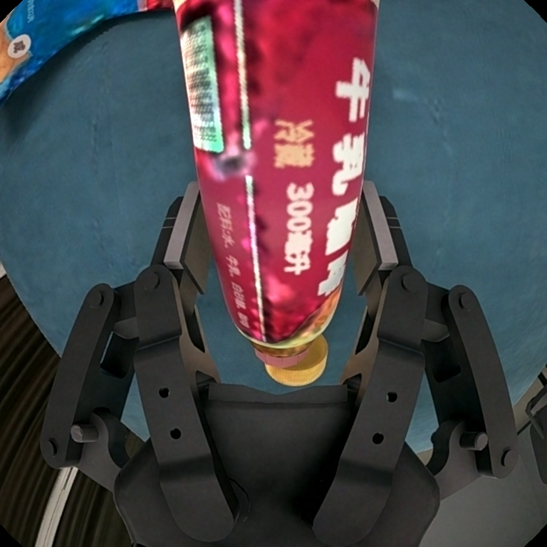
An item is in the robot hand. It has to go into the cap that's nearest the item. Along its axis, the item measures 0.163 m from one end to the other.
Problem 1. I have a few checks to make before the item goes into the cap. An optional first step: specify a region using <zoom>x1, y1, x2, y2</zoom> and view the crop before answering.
<zoom>160, 130, 470, 440</zoom>
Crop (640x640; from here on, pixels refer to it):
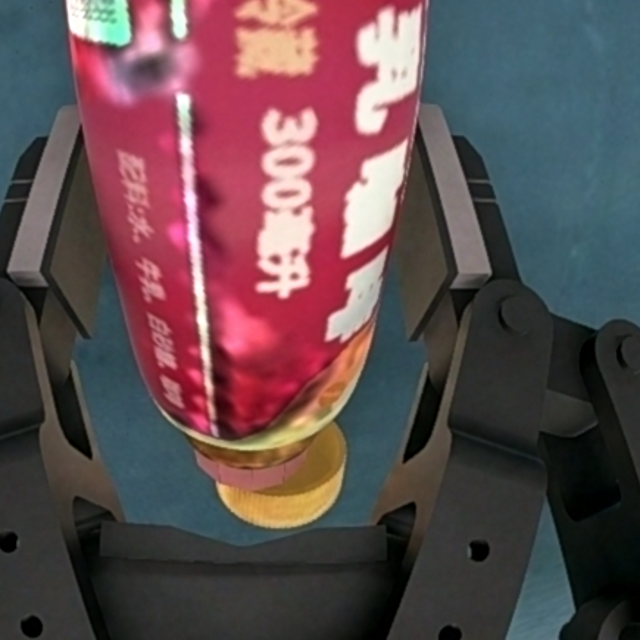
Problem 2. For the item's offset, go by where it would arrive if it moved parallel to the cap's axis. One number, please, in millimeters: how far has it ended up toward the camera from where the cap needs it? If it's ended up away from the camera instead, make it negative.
+2.1 mm
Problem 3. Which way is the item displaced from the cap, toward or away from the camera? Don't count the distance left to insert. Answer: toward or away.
toward
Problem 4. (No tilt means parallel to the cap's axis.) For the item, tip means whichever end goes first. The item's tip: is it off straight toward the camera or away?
Away, by 11°.
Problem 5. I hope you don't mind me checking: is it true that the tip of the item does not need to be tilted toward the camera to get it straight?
No
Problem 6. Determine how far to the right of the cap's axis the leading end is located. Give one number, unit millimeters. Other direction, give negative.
-8.3
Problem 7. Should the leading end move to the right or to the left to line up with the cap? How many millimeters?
Right, 8.3 mm
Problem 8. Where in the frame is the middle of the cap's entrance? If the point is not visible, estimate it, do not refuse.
x=280, y=444
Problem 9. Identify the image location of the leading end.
x=250, y=439
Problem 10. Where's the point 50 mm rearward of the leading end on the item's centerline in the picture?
x=250, y=308
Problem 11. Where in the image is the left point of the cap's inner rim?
x=220, y=443
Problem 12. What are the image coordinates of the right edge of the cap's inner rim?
x=339, y=444
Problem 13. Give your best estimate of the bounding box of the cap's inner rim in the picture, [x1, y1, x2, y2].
[220, 404, 339, 490]
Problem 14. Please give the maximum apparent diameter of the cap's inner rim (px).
119 px
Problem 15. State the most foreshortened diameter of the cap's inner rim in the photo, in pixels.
86 px
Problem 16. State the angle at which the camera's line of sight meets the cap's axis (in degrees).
43 degrees
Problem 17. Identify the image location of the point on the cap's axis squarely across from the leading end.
x=280, y=434
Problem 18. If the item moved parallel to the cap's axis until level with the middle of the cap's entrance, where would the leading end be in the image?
x=250, y=449
